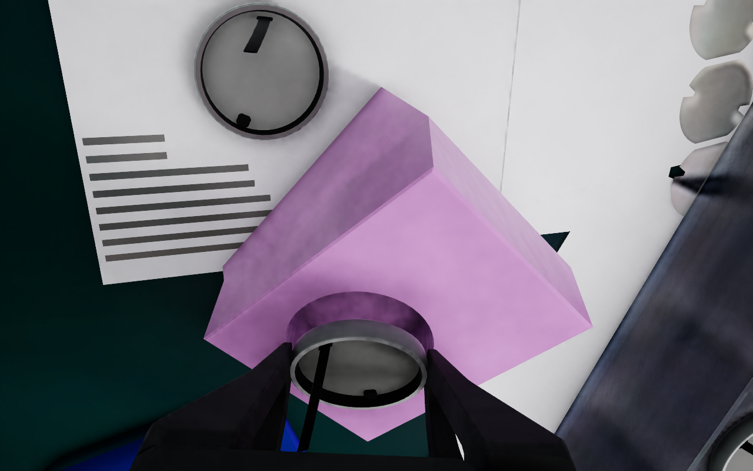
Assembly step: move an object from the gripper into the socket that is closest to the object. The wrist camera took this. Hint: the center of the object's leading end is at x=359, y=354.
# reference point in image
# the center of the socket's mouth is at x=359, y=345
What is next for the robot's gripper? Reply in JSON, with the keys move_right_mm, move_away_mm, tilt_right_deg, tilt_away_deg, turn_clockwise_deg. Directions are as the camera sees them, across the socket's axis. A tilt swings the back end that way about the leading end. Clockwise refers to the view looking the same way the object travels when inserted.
{"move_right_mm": -0.3, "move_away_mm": -0.3, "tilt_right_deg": -1, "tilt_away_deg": -7, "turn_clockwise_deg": 0}
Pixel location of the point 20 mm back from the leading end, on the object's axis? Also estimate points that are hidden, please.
x=357, y=406
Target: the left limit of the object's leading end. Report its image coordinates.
x=295, y=351
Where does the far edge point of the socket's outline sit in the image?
x=356, y=391
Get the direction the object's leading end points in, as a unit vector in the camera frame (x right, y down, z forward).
[0.02, -0.71, 0.70]
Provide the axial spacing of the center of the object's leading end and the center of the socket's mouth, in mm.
3.7
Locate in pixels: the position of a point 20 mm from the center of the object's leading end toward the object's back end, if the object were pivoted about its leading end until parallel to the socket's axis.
x=356, y=401
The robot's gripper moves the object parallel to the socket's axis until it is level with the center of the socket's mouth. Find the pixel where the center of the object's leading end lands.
x=360, y=346
